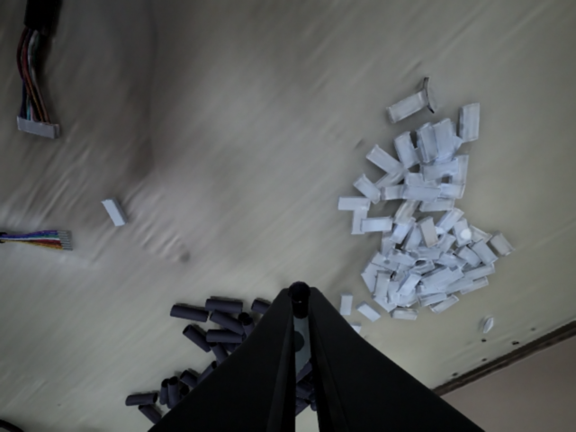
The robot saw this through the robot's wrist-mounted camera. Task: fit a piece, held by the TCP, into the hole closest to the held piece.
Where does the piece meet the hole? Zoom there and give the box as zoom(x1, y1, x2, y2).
zoom(230, 250, 360, 380)
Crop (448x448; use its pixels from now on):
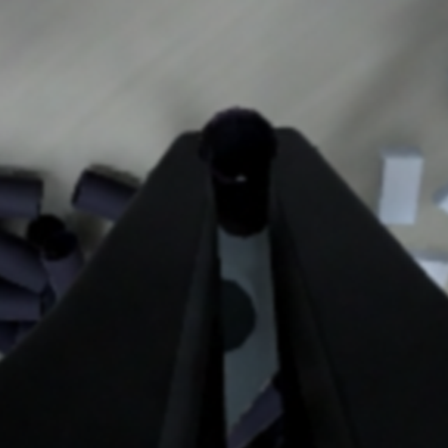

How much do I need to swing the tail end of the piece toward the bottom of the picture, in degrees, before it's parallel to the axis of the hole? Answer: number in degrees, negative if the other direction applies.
1.1

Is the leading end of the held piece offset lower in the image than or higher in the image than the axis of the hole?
higher

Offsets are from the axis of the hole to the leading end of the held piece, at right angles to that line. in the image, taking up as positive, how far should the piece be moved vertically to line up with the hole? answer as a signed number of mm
-8 mm

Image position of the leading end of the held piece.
(242, 204)

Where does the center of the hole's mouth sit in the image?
(216, 307)

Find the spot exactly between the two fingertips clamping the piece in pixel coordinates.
(241, 186)

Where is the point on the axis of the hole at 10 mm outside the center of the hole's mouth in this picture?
(213, 295)

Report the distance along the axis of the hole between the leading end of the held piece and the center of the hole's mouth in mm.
Unclear from nearly end-on: about 0 to 10 mm. A side view would help.

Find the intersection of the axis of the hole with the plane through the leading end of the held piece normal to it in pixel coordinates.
(214, 297)
